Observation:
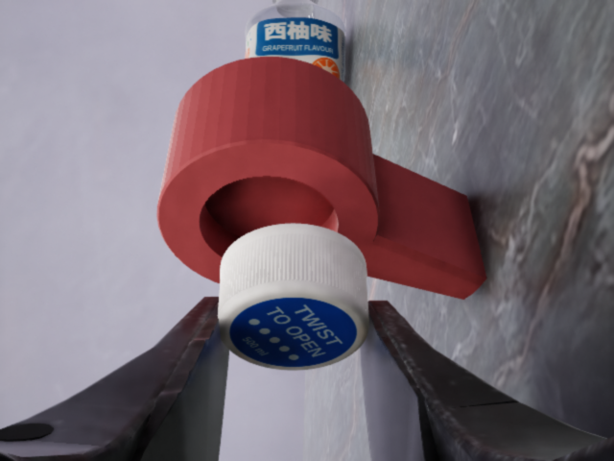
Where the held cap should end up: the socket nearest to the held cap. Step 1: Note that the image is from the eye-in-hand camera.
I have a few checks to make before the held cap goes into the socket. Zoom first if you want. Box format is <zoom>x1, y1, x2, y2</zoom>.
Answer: <zoom>90, 91, 460, 461</zoom>
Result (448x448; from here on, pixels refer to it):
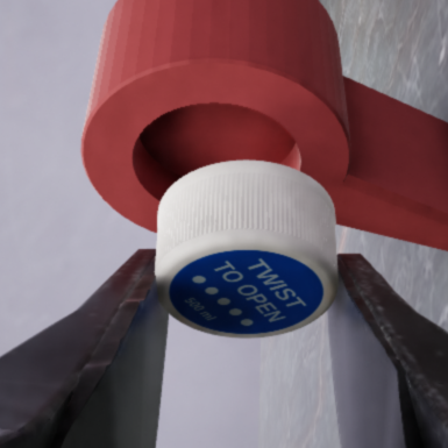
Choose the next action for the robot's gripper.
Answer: Move the held cap 5.6 mm to the left and 3.1 mm away from the viewer. Then push it straight in.
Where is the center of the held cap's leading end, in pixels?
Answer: (246, 218)
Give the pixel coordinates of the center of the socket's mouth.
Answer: (216, 164)
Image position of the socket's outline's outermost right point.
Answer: (300, 166)
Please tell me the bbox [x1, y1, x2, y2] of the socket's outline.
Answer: [132, 103, 300, 217]
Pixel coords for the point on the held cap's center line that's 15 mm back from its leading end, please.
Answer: (246, 291)
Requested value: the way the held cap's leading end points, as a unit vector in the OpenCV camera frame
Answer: [-0.01, -0.75, 0.66]
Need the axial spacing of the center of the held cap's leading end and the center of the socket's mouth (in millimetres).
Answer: 15.4 mm
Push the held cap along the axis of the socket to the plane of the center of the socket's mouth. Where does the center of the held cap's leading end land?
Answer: (246, 153)
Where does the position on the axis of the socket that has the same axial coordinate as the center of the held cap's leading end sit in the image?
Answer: (214, 228)
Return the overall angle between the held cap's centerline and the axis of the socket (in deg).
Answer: 1 degree
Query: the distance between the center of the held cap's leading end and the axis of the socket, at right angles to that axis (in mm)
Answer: 6.4 mm
